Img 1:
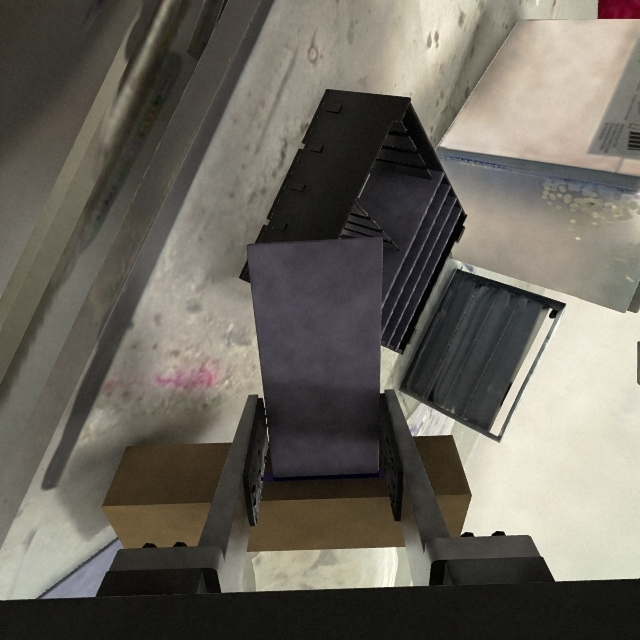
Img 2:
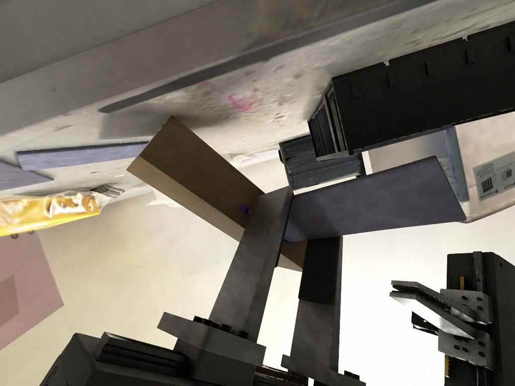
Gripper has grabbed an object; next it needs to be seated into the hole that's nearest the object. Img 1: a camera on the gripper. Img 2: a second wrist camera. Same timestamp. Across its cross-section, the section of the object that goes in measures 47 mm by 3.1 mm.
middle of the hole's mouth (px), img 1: (325, 475)
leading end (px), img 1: (325, 474)
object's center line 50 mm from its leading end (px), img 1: (321, 380)
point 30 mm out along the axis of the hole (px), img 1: (324, 430)
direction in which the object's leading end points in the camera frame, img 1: [0.04, 0.90, 0.43]
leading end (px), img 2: (269, 226)
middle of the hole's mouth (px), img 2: (268, 226)
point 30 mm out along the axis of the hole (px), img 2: (299, 227)
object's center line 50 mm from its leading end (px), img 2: (329, 214)
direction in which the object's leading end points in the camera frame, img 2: [-0.68, 0.24, 0.70]
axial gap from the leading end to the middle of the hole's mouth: 0.8 mm
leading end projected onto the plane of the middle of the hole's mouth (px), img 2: (268, 226)
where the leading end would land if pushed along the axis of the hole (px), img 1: (325, 475)

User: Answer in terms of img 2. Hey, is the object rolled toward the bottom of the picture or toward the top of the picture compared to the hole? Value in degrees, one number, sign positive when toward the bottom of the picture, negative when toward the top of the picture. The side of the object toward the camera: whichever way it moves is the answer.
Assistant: 0.7

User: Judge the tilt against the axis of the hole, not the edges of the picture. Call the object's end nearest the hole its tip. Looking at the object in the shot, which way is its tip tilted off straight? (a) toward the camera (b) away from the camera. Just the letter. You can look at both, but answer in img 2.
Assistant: a

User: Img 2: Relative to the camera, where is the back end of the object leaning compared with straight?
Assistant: Away from the camera

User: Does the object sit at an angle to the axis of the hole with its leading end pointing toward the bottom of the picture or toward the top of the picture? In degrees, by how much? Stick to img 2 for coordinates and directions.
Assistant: down, 9.2°

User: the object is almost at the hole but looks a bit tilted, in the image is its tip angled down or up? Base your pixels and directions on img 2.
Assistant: its tip is angled down.

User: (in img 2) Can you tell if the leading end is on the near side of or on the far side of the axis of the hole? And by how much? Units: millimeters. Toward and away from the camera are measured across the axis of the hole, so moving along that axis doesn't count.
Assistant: 0.0 mm
